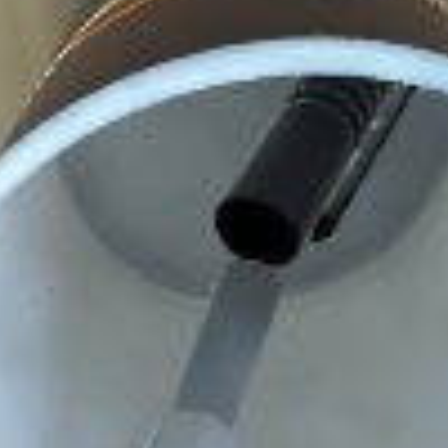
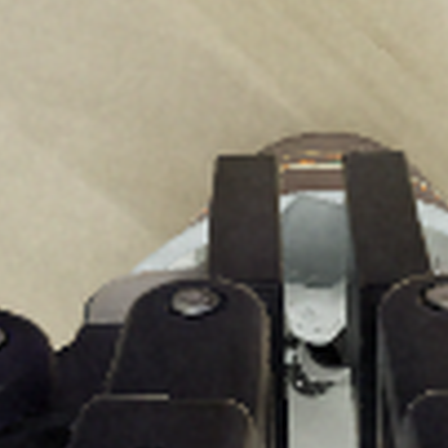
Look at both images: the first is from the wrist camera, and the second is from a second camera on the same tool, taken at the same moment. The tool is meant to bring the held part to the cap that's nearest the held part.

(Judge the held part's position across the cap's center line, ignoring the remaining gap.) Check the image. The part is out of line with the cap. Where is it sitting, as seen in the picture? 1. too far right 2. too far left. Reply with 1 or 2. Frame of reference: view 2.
2
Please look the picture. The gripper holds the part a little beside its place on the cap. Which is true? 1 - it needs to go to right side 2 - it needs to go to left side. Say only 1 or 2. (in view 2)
1
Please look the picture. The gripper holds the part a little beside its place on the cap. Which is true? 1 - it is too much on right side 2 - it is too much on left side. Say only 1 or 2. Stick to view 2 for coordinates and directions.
2
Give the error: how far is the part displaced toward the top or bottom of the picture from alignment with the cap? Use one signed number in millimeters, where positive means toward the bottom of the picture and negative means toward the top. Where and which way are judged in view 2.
-3 mm
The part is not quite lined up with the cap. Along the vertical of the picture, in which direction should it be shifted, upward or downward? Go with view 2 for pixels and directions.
Downward
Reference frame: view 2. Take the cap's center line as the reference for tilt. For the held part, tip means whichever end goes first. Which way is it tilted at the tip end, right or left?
right
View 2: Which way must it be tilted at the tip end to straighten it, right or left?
left
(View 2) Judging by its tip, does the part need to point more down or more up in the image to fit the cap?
down
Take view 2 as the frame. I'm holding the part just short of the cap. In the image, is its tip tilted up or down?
Up
